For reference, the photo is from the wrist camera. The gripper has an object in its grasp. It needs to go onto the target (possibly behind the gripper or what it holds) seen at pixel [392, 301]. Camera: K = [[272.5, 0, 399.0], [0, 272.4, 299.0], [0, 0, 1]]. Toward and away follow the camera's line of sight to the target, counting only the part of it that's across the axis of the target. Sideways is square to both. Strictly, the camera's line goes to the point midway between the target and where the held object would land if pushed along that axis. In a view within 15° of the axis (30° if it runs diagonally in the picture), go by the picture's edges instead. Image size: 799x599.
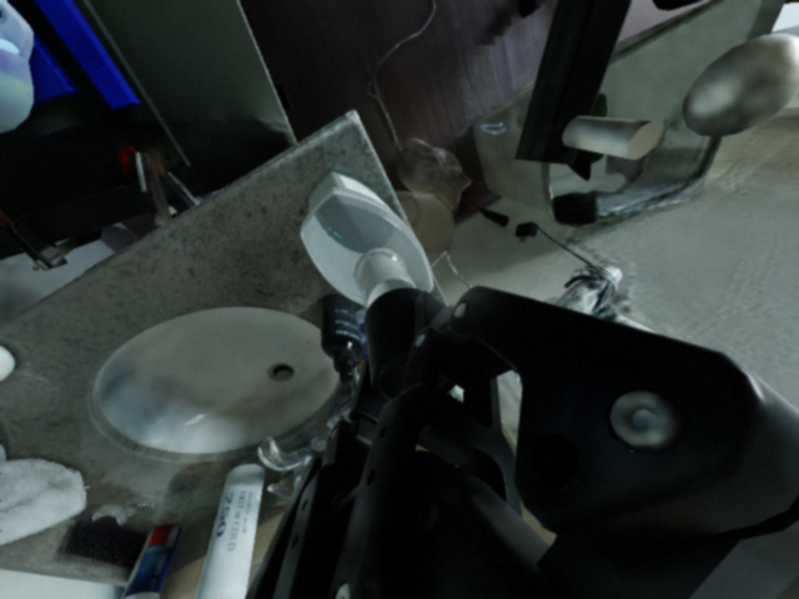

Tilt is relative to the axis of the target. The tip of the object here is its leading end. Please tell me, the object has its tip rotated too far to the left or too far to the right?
Too far to the right.

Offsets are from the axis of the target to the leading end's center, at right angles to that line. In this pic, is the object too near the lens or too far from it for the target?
Too near

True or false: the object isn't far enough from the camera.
True

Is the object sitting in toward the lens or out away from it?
in
